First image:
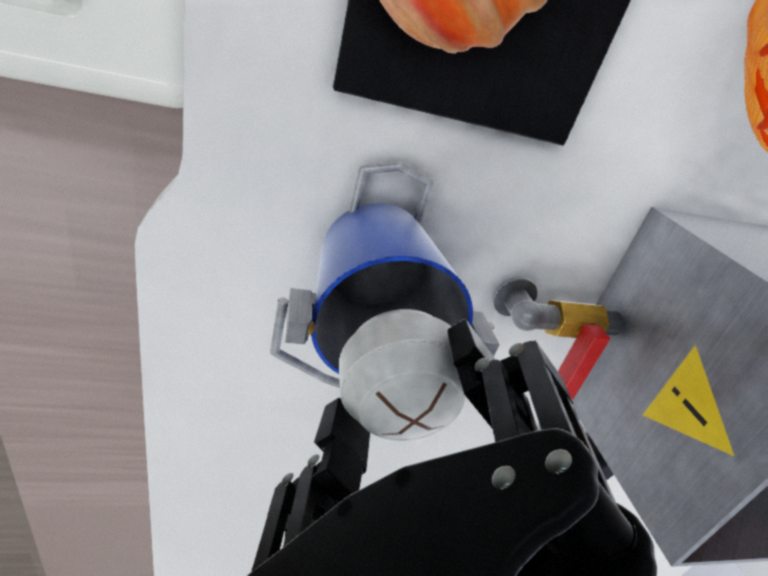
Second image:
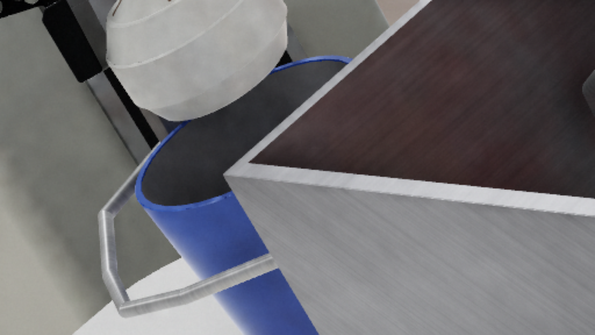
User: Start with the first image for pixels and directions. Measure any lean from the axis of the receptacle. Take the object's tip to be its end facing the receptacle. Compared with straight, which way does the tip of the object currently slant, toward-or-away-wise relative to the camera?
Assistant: Toward the camera
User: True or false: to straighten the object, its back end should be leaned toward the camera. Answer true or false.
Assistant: true
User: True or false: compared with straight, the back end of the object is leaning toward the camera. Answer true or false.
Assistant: false
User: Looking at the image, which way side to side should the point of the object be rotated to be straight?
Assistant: Left
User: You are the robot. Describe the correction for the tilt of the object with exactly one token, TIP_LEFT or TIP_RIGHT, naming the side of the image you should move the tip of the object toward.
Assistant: TIP_LEFT
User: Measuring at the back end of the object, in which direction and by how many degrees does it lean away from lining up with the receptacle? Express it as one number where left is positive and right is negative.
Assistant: +2°
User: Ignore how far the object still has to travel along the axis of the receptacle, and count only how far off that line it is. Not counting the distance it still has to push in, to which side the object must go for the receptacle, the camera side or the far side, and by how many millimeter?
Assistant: To the far side, 3 mm.
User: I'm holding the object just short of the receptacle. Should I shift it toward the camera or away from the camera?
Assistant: I should shift it away from the camera.
